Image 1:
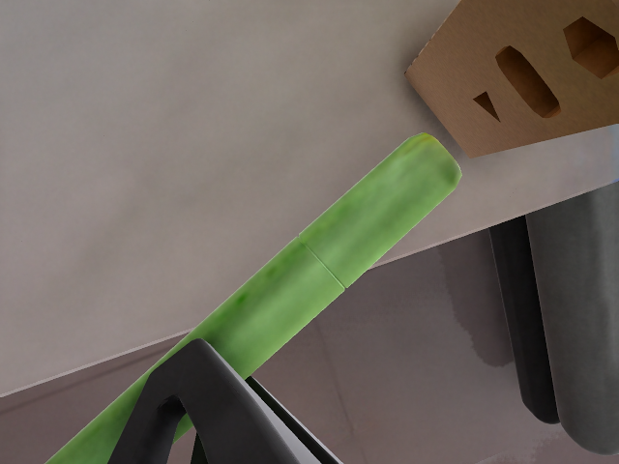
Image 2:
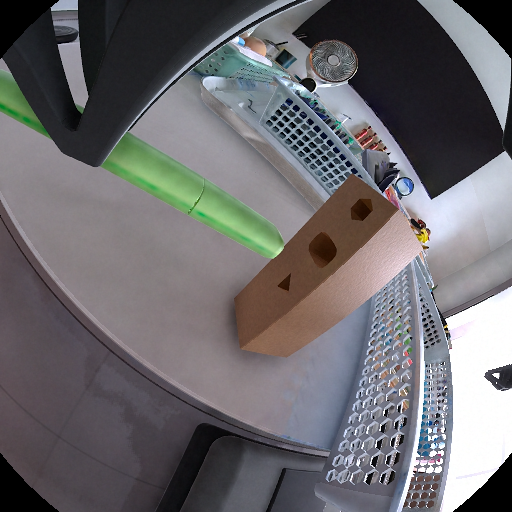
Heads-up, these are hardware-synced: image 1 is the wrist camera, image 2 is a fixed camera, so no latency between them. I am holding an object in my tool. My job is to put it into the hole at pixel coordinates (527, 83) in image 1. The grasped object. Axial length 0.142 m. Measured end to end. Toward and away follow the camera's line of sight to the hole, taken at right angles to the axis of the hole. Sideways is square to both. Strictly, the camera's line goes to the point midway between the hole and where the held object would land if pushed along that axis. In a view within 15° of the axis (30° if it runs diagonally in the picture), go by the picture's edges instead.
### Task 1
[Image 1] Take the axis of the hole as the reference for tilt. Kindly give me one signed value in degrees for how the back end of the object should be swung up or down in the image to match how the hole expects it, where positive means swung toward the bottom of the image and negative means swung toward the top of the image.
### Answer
-3°

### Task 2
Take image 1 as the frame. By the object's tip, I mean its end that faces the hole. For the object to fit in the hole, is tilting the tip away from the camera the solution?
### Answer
No

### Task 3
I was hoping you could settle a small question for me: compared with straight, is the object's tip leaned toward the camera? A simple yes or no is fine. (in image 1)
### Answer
No

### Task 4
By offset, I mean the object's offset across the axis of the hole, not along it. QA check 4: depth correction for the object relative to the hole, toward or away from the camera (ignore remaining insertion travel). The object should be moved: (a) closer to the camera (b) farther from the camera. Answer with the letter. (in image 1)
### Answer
a
